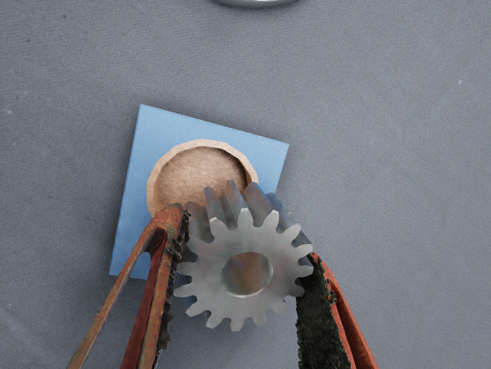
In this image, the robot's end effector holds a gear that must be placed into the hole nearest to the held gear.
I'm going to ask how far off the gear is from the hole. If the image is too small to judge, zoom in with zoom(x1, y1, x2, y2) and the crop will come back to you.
zoom(80, 89, 360, 369)
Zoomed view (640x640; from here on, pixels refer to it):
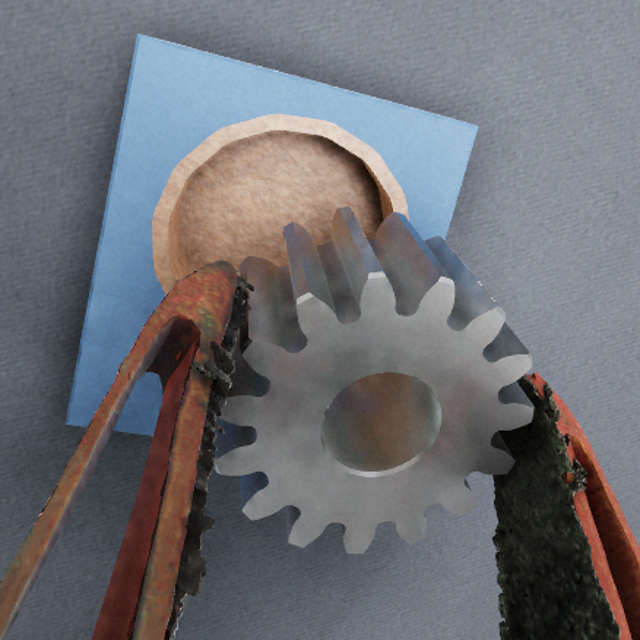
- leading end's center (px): x=349, y=328
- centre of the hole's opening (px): x=286, y=244
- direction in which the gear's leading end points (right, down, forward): [-0.20, -0.33, 0.92]
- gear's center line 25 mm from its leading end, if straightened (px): x=375, y=408
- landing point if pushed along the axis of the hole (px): x=336, y=287

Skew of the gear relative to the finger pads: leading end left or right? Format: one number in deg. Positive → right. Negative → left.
0

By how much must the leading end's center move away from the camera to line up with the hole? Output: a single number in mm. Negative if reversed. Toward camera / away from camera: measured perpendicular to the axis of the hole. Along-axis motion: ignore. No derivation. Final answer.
-10.7

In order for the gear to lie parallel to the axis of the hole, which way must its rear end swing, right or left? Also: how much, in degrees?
left, 1 deg

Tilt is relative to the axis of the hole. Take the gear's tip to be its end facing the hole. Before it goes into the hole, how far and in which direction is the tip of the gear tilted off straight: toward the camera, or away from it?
6° toward the camera

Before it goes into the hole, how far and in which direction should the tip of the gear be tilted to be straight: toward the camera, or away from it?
6° away from the camera
